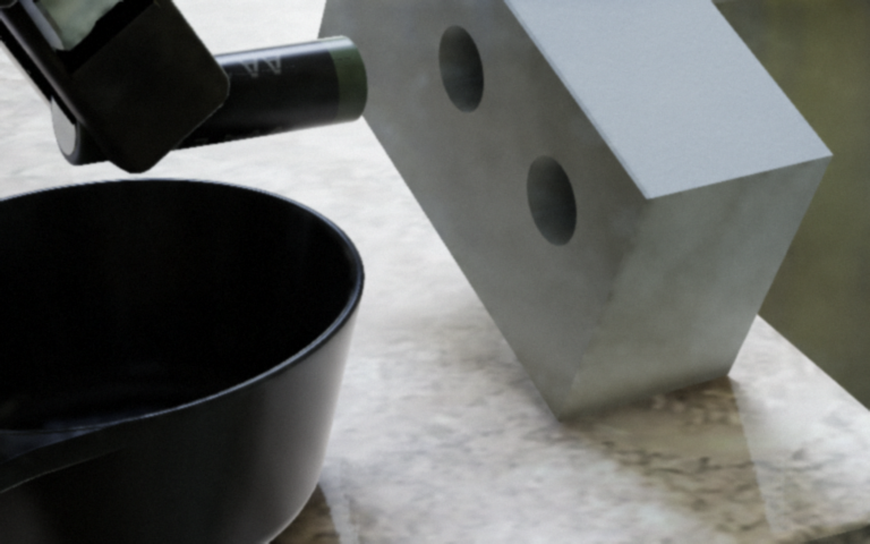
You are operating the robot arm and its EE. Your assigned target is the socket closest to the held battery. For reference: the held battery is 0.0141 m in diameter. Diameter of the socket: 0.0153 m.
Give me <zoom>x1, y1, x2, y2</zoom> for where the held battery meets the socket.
<zoom>200, 0, 700, 500</zoom>
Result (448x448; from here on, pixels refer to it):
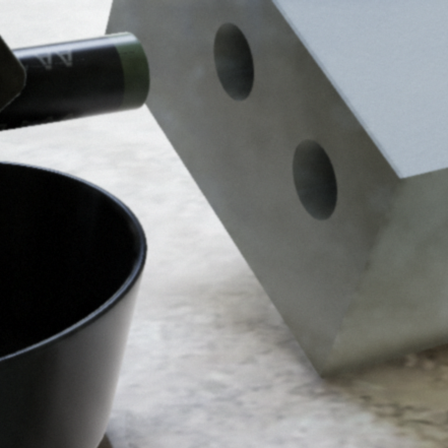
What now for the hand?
Tilt the held battery's back end 2° toward the bottom of the picture, pivoting on its leading end. Shift the held battery 2.0 mm toward the bottom of the picture and 9.6 mm further from the camera. Then guide it straight in.
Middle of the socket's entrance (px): (233, 61)
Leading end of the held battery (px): (139, 69)
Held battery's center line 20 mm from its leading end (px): (39, 84)
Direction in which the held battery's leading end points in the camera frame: [0.88, -0.17, 0.45]
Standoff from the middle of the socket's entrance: 24.8 mm
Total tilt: 2°
